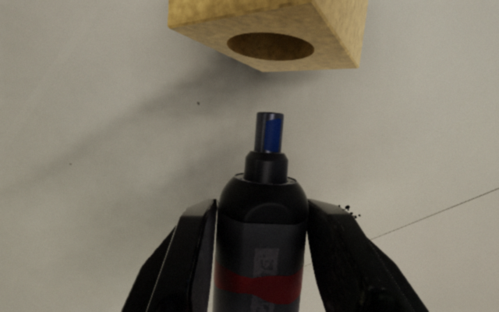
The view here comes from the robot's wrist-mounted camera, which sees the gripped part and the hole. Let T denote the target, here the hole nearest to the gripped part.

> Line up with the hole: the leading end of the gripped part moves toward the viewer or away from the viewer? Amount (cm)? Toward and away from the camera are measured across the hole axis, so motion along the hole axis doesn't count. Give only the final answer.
Toward, 0.24 cm
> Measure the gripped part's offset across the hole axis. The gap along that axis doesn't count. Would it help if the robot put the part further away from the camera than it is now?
No
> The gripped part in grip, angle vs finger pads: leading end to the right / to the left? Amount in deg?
Right, 3 deg
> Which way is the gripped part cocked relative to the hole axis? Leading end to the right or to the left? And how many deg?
Left, 1 deg
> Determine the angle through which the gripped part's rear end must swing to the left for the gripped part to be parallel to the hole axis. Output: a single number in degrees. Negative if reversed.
+1
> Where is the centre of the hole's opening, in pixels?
(270, 48)
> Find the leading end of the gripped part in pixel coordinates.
(270, 113)
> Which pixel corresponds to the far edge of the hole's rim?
(269, 60)
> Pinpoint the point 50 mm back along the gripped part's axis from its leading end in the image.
(259, 241)
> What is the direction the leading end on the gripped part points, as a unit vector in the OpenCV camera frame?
[0.07, -0.99, -0.12]
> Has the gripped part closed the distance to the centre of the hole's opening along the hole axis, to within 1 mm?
No
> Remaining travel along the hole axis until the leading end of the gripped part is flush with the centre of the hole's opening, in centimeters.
2.21 cm
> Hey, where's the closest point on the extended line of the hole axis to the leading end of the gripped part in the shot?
(264, 112)
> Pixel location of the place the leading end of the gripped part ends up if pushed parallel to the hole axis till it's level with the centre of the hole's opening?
(276, 51)
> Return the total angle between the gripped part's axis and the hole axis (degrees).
1 deg
